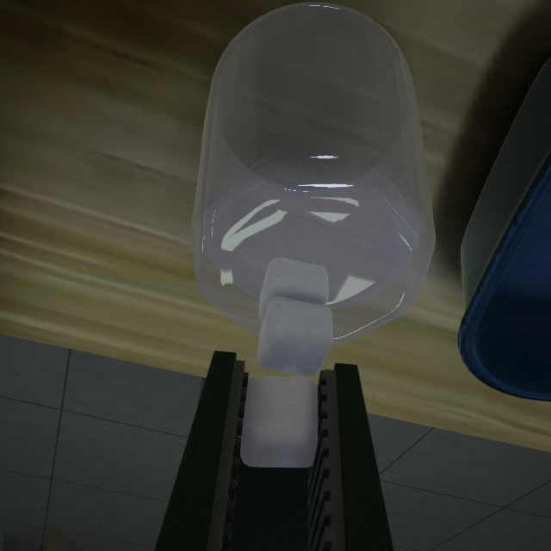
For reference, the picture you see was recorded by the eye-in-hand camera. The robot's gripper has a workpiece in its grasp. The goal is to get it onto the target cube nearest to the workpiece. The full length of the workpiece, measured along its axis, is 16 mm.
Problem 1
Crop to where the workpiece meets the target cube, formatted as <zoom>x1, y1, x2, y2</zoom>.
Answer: <zoom>160, 270, 390, 500</zoom>
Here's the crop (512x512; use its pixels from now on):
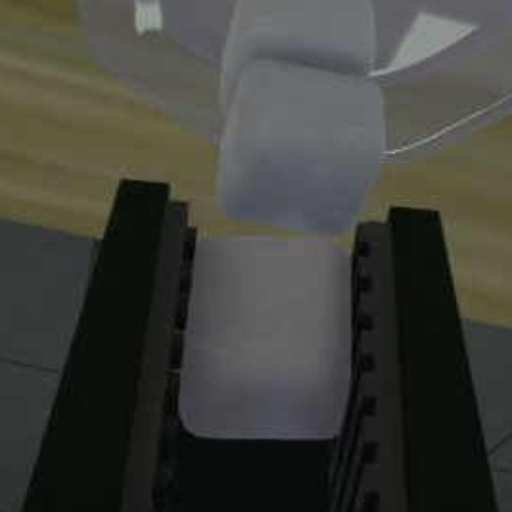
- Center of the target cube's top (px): (298, 196)
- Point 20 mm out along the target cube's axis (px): (293, 366)
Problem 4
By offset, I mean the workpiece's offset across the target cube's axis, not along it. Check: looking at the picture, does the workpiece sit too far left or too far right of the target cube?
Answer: Too far left
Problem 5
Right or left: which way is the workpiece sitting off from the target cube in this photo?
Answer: left
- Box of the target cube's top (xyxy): [216, 140, 386, 246]
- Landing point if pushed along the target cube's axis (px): (274, 181)
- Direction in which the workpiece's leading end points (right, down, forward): [0.06, -0.69, 0.72]
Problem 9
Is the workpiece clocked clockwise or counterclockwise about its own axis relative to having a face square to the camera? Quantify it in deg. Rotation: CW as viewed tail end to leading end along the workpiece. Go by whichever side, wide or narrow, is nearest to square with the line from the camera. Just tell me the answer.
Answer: 6° counterclockwise
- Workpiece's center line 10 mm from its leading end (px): (264, 353)
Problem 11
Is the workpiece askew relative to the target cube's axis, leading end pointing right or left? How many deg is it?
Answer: 1° right
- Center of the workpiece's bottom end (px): (270, 262)
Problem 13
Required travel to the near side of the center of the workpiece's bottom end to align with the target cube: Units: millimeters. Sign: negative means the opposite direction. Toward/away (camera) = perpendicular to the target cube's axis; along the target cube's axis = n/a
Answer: -2.3
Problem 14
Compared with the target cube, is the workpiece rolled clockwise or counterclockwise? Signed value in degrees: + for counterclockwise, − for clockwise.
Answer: 17
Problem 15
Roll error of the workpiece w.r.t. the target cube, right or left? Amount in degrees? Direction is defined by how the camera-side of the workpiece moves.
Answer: 17° left
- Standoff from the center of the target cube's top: 10.1 mm
